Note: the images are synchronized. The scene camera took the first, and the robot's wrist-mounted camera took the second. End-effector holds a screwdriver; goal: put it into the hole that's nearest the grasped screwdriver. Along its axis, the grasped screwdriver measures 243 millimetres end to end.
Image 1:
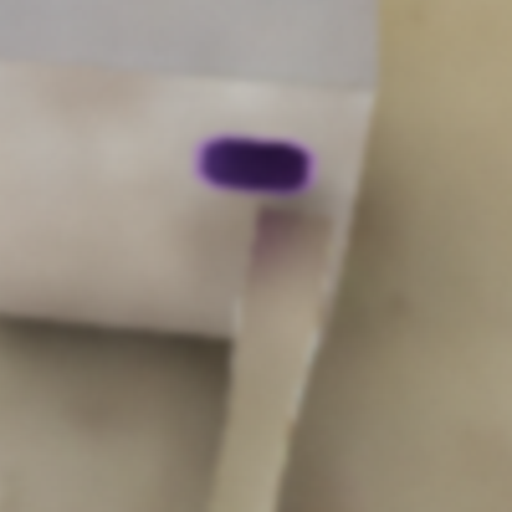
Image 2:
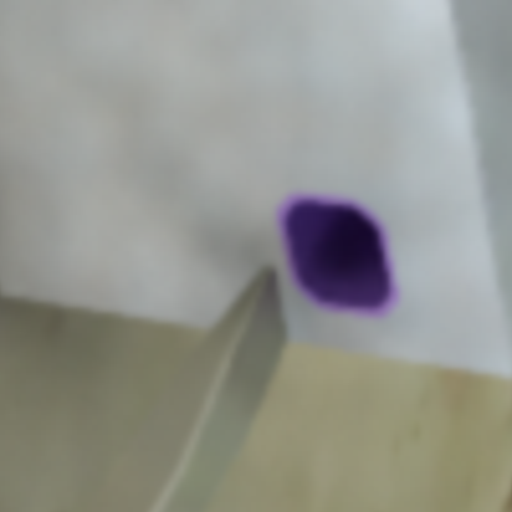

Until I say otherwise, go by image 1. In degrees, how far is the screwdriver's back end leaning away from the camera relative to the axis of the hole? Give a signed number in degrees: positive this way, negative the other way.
-2
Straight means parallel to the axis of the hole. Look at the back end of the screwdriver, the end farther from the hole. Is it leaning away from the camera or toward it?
Toward it
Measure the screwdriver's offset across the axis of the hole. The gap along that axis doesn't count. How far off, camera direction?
6 mm too far from the camera.
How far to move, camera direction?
6 mm toward the camera.
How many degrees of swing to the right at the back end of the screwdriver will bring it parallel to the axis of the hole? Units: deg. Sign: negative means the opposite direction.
5
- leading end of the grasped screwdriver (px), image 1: [296, 214]
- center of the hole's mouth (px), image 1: [255, 165]
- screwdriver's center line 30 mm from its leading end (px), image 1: [249, 472]
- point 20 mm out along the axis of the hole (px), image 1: [239, 338]
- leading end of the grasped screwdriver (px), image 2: [276, 303]
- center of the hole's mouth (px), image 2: [337, 255]
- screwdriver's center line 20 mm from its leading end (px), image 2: [180, 457]
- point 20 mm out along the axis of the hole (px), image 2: [239, 424]
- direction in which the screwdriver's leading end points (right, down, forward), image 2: [0.48, -0.51, 0.71]
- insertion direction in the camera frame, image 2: [0.49, -0.57, 0.65]
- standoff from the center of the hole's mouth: 2 mm
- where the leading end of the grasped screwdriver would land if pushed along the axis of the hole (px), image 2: [284, 290]
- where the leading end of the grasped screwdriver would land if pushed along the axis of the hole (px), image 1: [297, 201]
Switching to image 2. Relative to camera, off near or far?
Far
